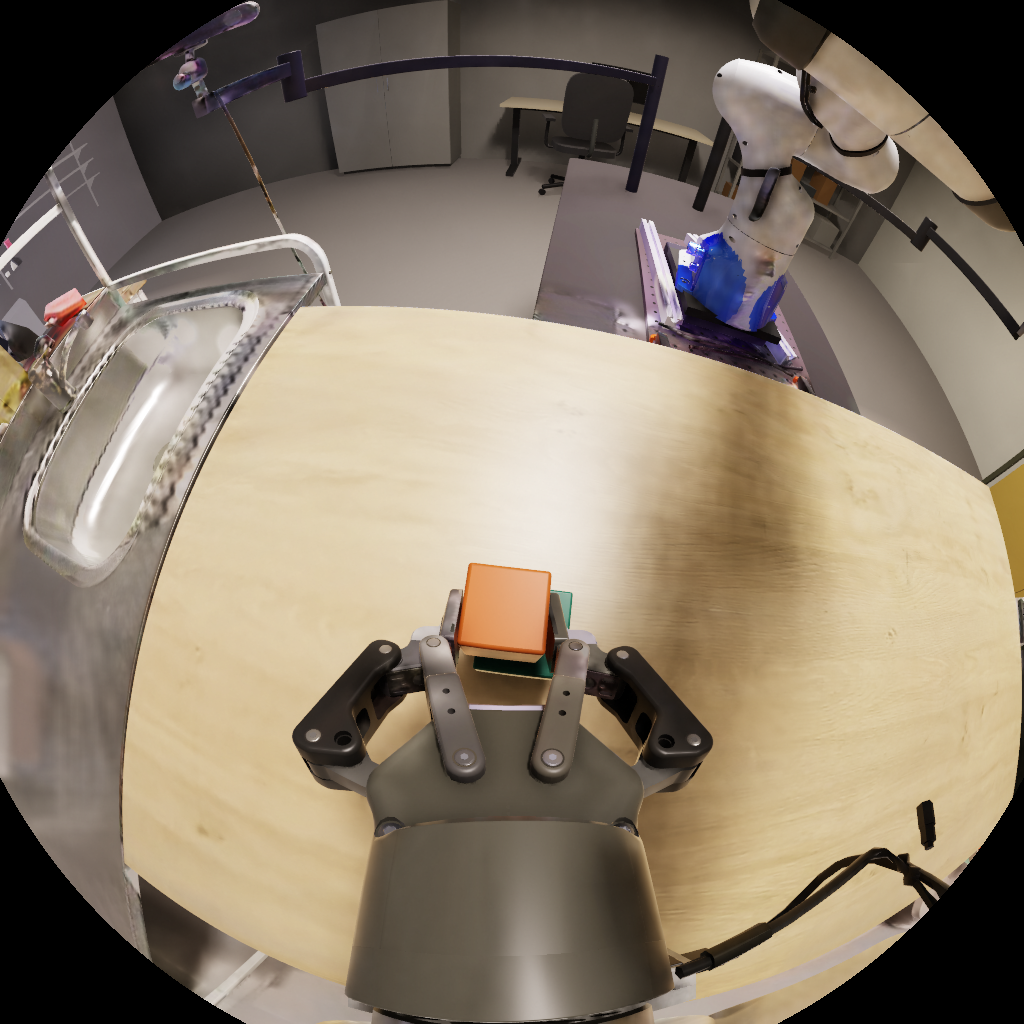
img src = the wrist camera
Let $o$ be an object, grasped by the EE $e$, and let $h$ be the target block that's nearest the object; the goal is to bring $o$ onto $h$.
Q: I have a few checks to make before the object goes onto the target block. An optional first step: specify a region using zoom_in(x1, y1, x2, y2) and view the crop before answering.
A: zoom_in(370, 520, 590, 740)
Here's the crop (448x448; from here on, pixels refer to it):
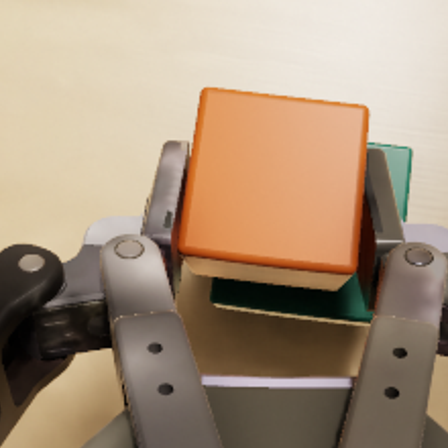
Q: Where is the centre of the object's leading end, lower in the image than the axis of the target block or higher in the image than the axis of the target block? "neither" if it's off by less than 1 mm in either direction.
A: higher
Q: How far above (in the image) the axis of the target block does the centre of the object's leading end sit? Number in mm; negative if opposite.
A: +2.8
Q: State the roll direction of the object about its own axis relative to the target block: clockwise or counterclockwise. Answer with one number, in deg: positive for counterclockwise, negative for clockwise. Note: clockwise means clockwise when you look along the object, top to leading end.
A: +1
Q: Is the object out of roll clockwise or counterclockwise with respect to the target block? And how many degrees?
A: 1° counterclockwise
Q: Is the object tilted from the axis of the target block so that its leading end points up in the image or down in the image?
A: down
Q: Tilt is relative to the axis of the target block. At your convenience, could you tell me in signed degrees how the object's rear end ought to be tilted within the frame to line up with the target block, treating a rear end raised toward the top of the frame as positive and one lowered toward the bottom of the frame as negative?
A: -3°
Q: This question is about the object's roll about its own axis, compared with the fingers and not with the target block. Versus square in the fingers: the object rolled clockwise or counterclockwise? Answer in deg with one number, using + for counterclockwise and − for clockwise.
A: -5
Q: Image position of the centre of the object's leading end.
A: [272, 212]
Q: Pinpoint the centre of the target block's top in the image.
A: [314, 224]
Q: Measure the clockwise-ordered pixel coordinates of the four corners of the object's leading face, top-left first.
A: [209, 134], [352, 150], [339, 291], [189, 273]
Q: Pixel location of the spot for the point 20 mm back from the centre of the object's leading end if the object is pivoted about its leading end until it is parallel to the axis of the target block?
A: [275, 200]
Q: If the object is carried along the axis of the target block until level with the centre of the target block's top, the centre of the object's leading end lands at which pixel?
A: [272, 214]
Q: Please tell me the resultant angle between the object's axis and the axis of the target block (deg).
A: 3
